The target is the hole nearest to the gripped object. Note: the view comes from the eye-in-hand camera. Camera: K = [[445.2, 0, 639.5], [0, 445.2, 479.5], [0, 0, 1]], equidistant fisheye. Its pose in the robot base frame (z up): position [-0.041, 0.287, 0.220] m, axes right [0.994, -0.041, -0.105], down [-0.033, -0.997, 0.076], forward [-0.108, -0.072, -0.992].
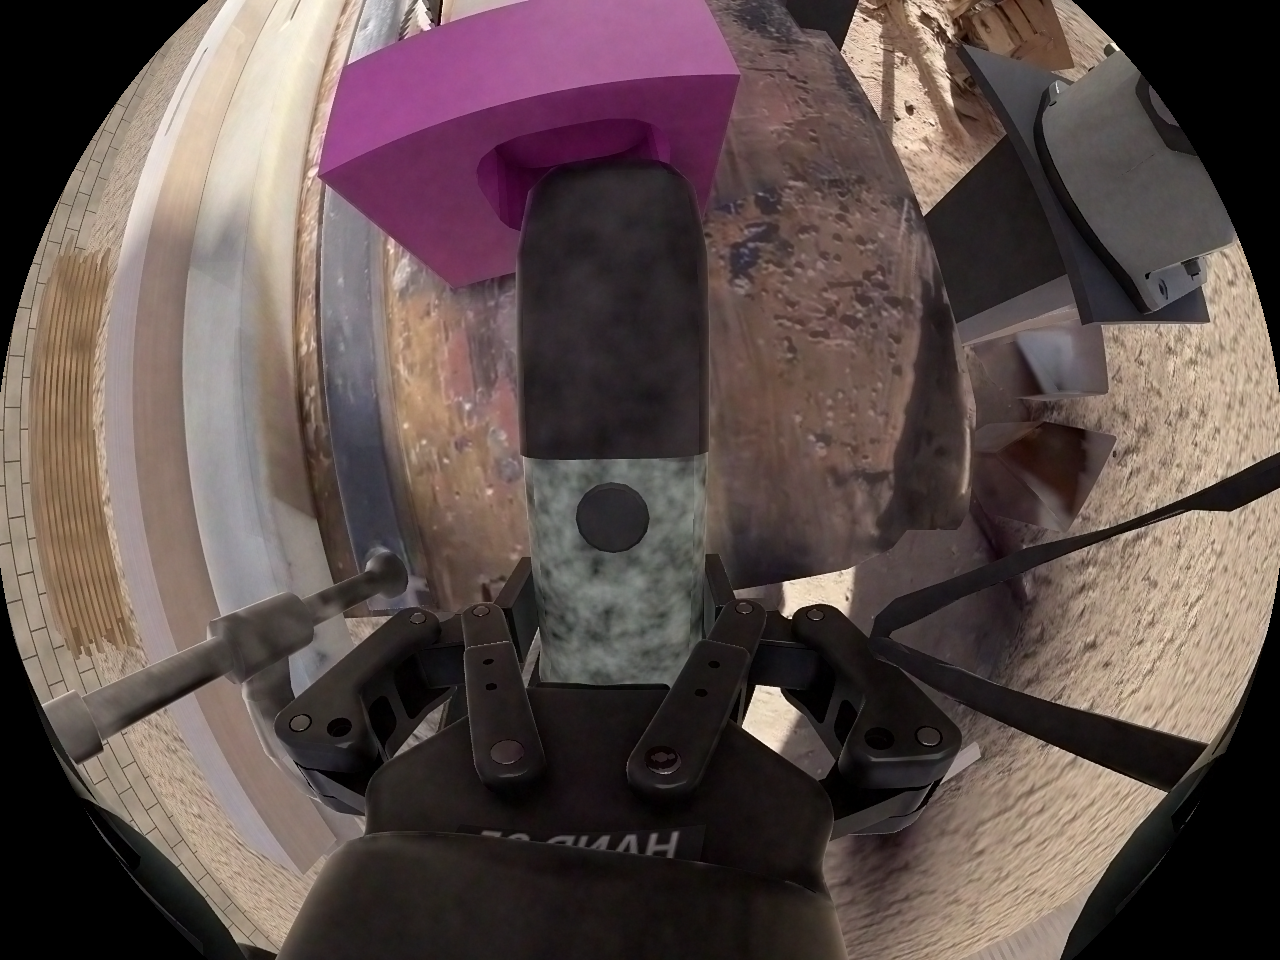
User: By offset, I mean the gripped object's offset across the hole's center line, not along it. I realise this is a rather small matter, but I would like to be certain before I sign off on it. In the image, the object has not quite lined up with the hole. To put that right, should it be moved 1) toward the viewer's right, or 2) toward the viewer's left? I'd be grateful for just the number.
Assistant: 2
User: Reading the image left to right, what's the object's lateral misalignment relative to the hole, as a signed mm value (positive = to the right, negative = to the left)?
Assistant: +11 mm
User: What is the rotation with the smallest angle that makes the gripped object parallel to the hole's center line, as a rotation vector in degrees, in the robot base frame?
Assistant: [-8, -1, 9]
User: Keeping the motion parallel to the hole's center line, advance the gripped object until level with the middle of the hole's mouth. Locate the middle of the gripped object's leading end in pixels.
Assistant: [610, 174]
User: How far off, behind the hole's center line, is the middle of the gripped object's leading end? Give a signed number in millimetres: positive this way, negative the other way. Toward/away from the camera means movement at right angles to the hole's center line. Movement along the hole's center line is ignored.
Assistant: -2
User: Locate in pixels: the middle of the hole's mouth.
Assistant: [577, 183]
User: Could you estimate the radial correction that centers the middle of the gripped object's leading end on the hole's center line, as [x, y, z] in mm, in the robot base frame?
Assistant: [-11.4, -1.4, -1.0]
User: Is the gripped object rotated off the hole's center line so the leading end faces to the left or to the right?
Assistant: Right
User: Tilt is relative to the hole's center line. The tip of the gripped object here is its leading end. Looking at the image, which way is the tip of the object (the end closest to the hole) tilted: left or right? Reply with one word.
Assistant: right
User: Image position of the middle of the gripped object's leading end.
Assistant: [613, 187]
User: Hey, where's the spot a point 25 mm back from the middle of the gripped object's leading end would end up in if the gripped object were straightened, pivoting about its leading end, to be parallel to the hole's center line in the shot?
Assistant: [624, 250]
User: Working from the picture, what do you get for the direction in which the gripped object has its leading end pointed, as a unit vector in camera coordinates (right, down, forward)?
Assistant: [-0.01, -0.98, -0.22]
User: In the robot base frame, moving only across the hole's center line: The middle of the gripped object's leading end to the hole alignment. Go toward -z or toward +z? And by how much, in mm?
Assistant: 1 mm -z
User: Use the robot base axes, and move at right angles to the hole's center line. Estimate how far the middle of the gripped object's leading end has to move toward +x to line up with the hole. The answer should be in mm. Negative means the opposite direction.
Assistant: -11
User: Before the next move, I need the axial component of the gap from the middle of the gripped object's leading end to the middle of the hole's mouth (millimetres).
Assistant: 6
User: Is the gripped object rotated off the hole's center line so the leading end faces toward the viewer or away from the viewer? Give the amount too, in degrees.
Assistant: 9 degrees toward
